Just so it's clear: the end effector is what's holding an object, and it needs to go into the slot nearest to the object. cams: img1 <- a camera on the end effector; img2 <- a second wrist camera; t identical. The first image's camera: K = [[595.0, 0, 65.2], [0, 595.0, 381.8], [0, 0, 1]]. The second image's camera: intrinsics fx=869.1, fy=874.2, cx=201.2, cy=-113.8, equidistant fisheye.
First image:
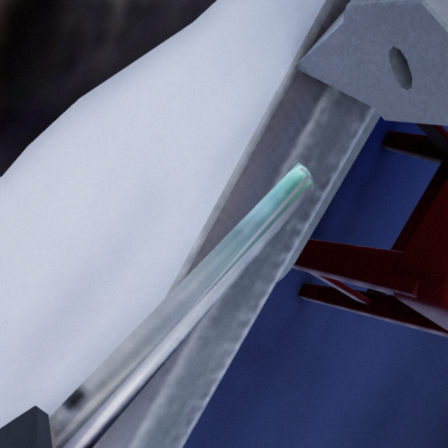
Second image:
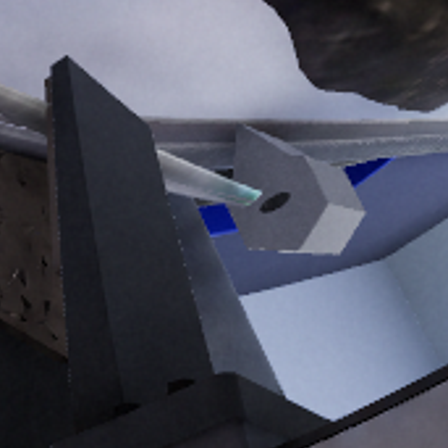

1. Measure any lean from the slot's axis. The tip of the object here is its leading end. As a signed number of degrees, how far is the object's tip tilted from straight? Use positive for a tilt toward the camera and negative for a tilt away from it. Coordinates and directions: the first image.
+4°
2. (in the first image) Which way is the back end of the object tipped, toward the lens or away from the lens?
Away from the lens
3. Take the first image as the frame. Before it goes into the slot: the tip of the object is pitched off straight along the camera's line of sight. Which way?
Toward the lens
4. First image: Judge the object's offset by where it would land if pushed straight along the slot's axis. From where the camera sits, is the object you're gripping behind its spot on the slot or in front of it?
In front
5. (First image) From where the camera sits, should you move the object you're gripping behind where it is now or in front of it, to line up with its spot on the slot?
Behind
